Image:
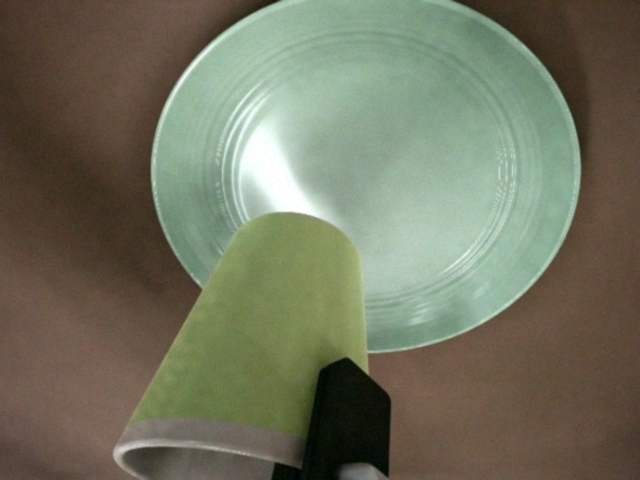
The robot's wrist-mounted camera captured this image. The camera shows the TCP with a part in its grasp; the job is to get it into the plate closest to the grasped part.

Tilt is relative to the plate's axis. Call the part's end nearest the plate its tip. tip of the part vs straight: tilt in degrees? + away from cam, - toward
-10°
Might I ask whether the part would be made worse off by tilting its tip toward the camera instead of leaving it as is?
Yes
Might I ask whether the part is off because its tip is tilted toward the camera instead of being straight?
Yes
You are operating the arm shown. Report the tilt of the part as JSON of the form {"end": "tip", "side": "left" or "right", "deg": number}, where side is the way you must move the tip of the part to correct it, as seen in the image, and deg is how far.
{"end": "tip", "side": "left", "deg": 2}
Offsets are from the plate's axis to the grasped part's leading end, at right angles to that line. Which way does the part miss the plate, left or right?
left
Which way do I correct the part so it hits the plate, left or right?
right
